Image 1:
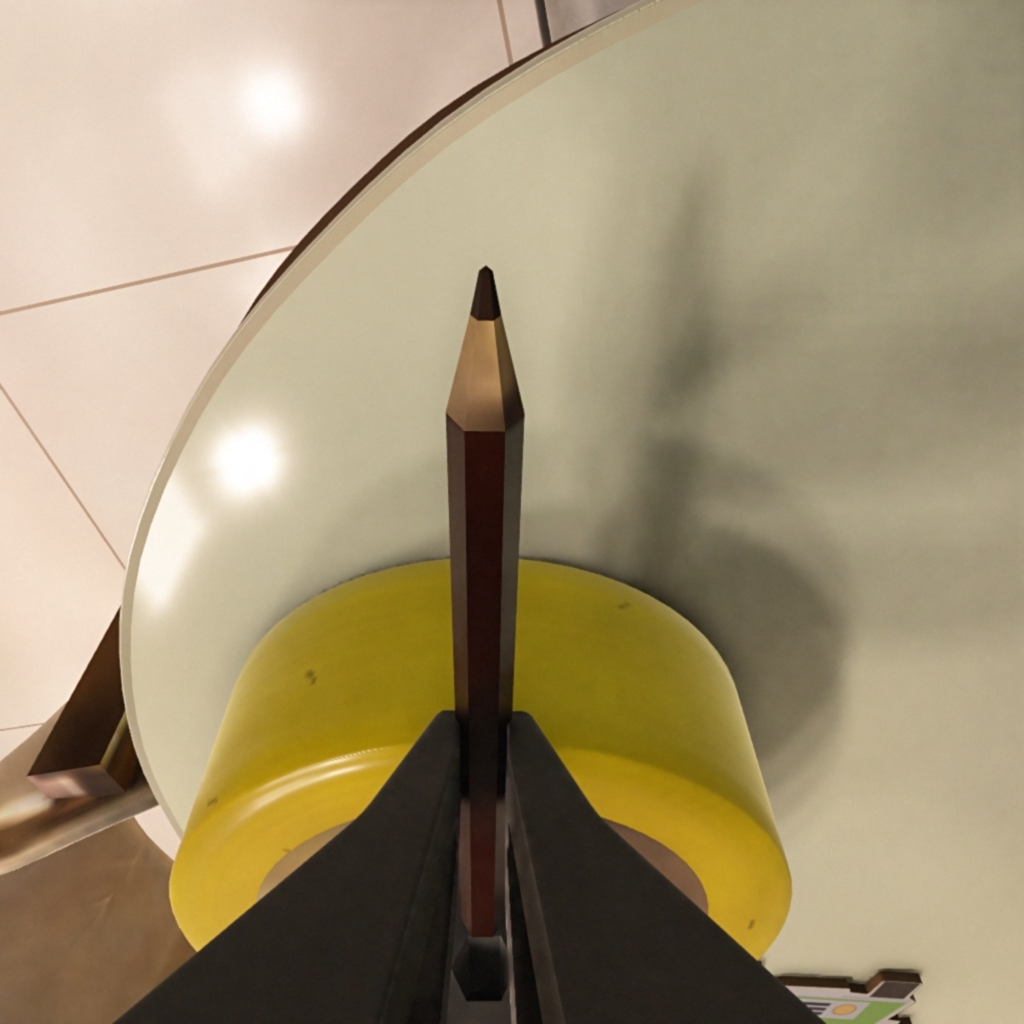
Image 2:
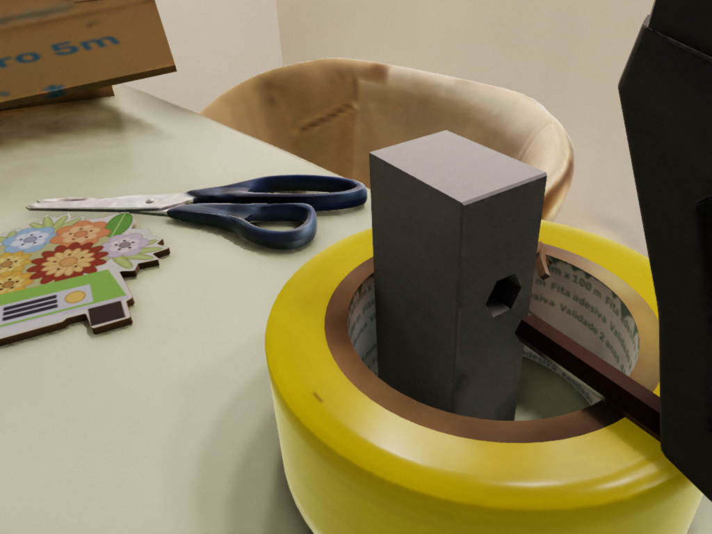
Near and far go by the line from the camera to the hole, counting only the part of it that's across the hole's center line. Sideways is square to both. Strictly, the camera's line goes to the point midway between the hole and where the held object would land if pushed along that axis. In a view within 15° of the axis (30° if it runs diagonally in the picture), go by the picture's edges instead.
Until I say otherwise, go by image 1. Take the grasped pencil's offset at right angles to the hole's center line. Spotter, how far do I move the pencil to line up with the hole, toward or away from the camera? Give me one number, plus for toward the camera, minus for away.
+5.0 mm

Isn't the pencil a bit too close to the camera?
No

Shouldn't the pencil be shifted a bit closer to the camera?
Yes
